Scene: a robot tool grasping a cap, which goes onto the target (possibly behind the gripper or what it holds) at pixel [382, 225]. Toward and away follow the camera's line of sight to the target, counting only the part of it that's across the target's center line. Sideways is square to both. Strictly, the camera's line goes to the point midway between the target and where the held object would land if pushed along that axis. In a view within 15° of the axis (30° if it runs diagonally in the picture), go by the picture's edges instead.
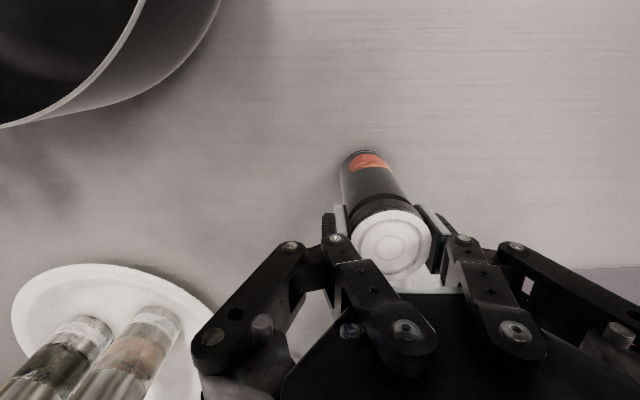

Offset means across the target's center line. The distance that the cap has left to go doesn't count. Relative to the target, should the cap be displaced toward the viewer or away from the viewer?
Away from the viewer
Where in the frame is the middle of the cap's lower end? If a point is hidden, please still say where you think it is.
(384, 234)
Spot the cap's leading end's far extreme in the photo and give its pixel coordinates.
(394, 263)
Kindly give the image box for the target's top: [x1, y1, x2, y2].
[346, 193, 418, 255]
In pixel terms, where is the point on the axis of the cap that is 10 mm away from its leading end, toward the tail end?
(388, 245)
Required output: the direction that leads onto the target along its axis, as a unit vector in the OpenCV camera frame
[0.01, -0.43, 0.91]
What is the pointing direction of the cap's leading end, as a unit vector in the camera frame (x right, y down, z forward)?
[0.00, -0.43, 0.91]
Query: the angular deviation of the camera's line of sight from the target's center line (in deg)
32 degrees
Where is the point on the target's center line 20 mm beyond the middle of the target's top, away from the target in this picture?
(389, 245)
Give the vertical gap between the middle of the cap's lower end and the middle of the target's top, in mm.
13.9 mm
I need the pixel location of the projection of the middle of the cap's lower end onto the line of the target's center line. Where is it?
(386, 239)
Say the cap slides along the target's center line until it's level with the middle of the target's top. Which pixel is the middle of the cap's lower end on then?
(379, 220)
